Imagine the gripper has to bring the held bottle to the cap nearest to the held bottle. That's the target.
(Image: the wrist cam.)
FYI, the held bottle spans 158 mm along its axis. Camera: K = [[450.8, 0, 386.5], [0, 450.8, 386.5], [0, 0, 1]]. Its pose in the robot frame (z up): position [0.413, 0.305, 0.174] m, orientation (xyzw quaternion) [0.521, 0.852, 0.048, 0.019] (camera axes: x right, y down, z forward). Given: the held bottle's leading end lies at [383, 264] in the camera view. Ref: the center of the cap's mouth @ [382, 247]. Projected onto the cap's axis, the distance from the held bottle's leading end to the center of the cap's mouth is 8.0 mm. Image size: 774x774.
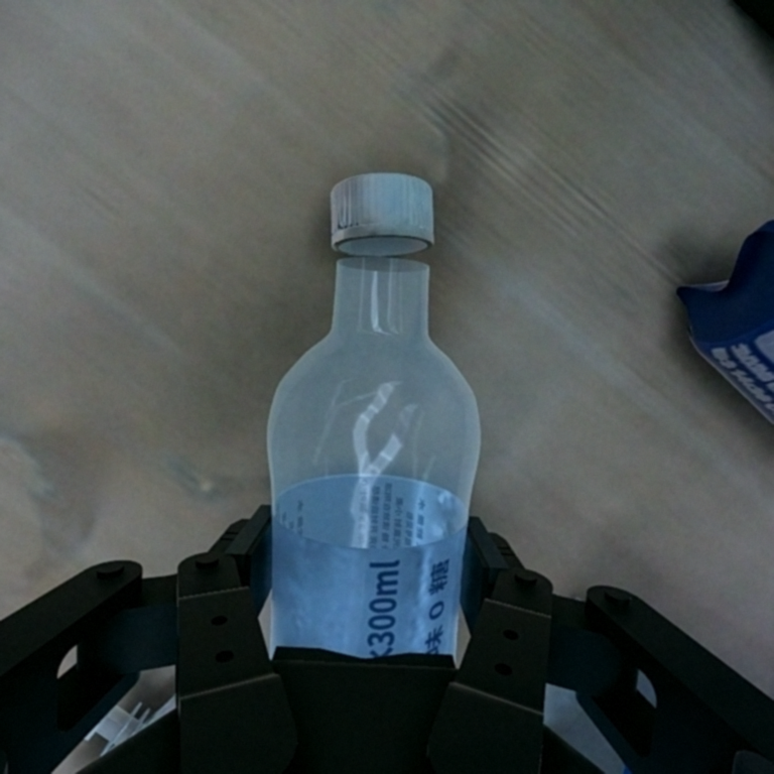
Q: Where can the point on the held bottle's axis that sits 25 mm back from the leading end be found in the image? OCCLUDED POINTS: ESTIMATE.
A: [378, 355]
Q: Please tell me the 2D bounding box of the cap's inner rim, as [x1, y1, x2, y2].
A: [339, 236, 427, 255]
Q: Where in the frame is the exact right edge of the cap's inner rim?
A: [427, 245]
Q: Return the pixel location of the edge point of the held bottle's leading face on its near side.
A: [382, 256]
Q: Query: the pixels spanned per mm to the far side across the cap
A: 0.7
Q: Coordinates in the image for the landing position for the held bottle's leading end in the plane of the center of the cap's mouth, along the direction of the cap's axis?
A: [382, 235]
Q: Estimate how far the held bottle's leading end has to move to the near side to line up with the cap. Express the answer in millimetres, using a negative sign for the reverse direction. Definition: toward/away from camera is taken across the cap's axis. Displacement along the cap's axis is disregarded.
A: -15
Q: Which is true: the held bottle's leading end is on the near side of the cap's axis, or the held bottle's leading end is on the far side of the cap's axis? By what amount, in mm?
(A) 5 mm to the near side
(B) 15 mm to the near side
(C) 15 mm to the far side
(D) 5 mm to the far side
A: B
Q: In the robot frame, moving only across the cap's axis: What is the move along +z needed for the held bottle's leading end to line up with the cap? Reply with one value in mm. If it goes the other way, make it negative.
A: -15
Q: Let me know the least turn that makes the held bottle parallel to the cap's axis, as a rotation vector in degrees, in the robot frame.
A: [0, -1, 5]
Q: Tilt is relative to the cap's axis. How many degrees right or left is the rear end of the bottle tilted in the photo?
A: 5° left.
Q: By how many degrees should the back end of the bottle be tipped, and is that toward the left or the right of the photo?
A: 5°, toward the right.
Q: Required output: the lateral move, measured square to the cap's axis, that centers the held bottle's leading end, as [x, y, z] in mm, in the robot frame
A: [-0.1, 0.3, -15.5]
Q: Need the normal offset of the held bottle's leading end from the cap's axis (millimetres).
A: 15
